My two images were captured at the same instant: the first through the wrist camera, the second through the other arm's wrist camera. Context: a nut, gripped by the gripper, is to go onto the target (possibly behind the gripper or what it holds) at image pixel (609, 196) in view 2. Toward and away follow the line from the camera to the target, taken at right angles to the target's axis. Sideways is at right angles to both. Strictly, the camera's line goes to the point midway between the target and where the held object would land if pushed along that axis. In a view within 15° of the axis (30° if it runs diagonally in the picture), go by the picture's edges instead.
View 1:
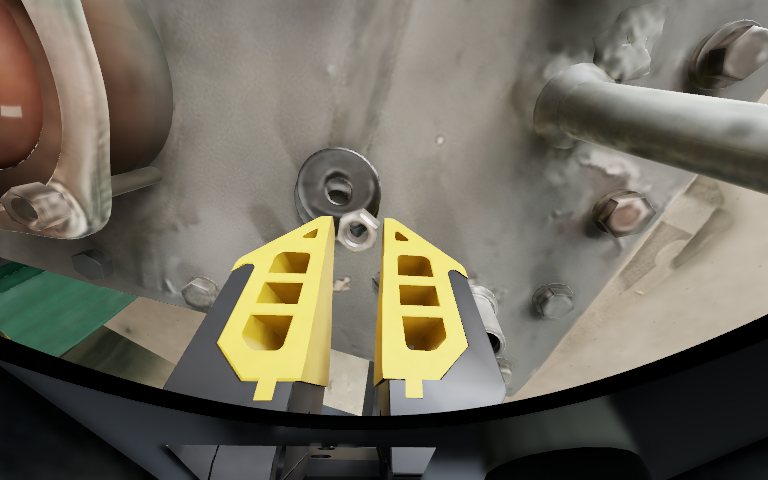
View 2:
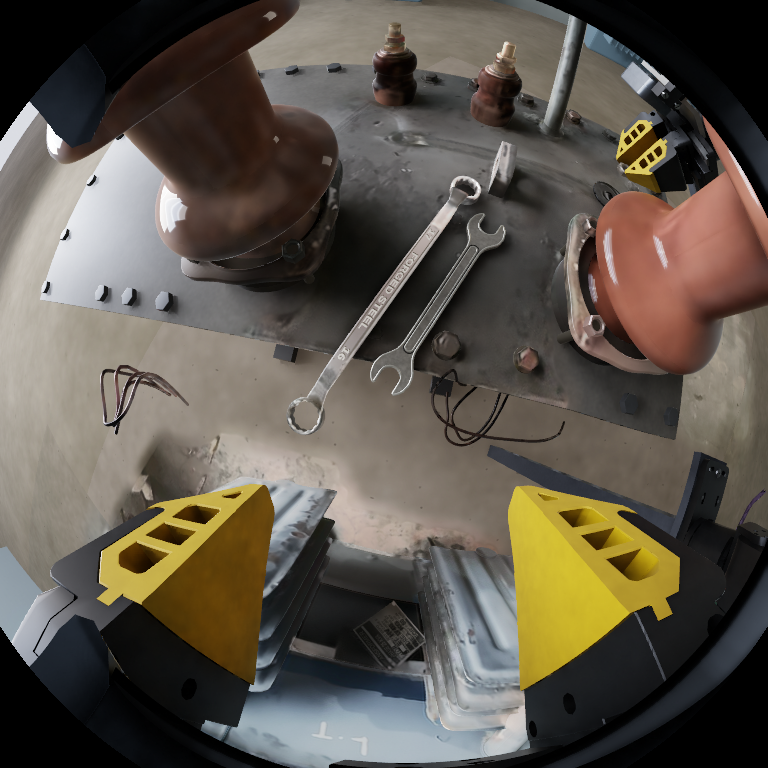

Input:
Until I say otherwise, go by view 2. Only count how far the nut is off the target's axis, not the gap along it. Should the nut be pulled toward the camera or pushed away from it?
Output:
pulled

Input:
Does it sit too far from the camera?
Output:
Yes.

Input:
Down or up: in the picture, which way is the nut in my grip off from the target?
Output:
up
